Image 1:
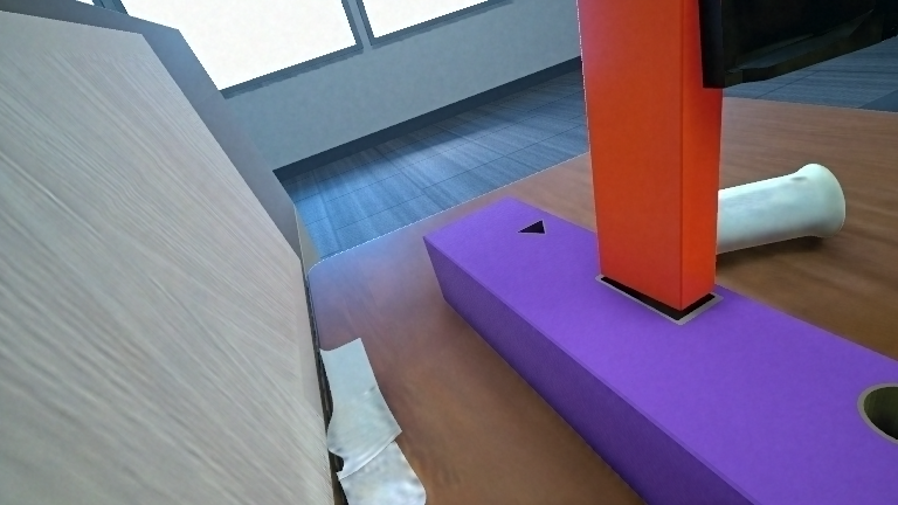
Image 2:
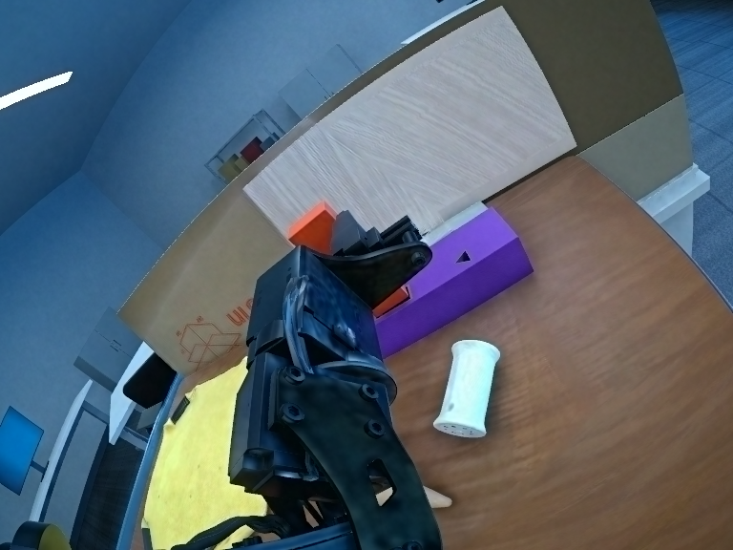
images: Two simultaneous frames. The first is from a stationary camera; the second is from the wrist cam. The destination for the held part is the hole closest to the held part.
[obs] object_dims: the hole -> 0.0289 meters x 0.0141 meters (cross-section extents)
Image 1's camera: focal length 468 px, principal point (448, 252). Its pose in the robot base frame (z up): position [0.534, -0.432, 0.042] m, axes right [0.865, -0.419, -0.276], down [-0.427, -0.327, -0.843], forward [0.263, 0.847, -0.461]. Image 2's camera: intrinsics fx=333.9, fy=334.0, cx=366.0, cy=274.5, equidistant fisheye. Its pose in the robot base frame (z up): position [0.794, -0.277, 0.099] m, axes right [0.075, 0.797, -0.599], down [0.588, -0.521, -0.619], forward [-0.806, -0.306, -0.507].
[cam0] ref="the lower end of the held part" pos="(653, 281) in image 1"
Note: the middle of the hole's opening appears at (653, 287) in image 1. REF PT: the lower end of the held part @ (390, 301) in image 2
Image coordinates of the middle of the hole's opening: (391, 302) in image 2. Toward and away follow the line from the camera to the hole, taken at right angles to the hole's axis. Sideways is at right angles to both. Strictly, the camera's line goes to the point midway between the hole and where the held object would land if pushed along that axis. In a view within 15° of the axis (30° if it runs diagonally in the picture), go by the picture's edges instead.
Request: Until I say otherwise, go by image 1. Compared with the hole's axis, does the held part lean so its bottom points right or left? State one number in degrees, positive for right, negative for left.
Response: -3

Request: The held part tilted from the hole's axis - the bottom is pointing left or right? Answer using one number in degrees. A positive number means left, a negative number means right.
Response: 3

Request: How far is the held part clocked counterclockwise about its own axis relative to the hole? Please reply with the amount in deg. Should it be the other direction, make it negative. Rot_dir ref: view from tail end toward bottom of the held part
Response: 3

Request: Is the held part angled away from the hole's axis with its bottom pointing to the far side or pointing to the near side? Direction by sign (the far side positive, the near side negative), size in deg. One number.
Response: -3

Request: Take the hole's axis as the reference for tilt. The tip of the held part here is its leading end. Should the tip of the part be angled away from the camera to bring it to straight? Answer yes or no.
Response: yes
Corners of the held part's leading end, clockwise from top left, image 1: (599, 274), (631, 257), (715, 290), (681, 312)
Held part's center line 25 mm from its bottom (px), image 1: (651, 201)
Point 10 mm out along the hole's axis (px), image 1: (650, 257)
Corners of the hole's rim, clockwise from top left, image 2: (374, 305), (407, 286), (410, 298), (376, 319)
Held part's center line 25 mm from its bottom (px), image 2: (369, 281)
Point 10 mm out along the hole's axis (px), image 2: (383, 294)
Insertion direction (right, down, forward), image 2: [0.60, 0.62, 0.51]
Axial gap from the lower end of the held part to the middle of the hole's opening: 2 mm
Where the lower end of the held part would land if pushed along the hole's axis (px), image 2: (391, 302)
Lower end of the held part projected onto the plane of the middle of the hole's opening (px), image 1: (654, 287)

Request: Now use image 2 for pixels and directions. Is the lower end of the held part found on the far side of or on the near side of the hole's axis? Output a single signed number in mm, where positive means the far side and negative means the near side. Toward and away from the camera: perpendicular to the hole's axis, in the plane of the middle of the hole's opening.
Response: 0
